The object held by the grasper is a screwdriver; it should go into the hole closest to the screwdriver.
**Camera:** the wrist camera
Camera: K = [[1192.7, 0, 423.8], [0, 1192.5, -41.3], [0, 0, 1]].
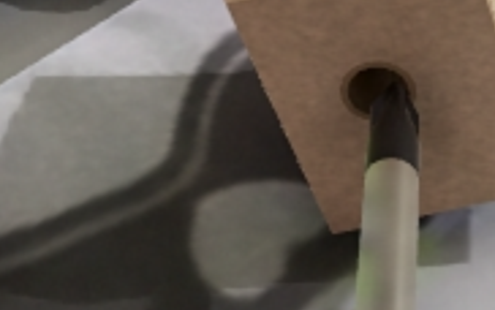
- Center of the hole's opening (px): x=378, y=92
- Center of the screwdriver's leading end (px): x=396, y=86
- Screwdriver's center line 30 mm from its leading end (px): x=387, y=263
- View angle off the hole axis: 38°
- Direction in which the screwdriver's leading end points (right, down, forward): [0.01, -0.53, 0.85]
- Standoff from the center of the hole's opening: 1 mm
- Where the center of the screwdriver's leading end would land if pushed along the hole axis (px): x=396, y=82
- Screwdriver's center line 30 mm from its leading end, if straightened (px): x=384, y=262
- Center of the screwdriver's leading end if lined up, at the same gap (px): x=377, y=95
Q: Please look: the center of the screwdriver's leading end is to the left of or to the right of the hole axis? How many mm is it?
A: Right, 2 mm
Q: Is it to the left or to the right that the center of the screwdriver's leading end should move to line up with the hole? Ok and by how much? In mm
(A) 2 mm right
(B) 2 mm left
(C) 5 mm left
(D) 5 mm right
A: B
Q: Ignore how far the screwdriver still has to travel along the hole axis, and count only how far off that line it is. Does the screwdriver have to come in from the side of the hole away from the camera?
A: No
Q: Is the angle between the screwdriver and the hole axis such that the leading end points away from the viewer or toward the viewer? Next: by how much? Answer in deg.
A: 0°
